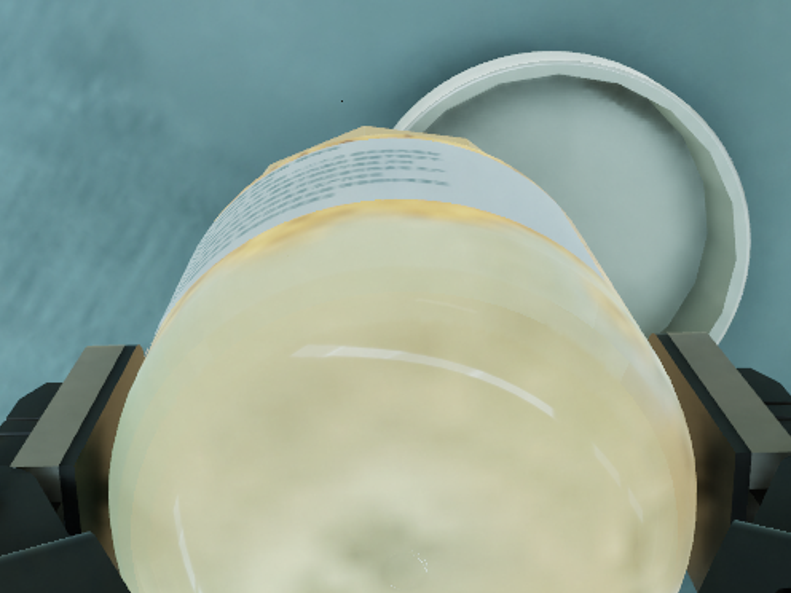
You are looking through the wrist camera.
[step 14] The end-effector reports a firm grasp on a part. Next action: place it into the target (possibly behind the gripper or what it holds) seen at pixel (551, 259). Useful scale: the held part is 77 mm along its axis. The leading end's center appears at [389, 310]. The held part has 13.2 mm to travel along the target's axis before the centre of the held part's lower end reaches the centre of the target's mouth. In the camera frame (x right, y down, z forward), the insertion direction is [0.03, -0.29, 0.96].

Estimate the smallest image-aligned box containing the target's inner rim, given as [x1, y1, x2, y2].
[368, 75, 735, 424]
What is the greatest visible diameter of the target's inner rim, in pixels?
369 px
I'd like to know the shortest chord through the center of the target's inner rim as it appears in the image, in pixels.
343 px
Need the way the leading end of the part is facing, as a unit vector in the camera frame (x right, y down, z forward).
[0.01, -0.30, 0.95]
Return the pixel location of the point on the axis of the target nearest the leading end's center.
[562, 282]
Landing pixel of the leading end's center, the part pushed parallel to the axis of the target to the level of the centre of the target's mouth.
[389, 286]
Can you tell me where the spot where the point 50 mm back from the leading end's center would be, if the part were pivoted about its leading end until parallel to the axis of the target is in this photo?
[390, 444]
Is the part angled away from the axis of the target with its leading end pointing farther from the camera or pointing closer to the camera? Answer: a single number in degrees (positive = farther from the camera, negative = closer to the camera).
-1
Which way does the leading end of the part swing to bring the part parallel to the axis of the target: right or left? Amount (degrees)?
Right, 1°
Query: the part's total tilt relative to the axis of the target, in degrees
1°
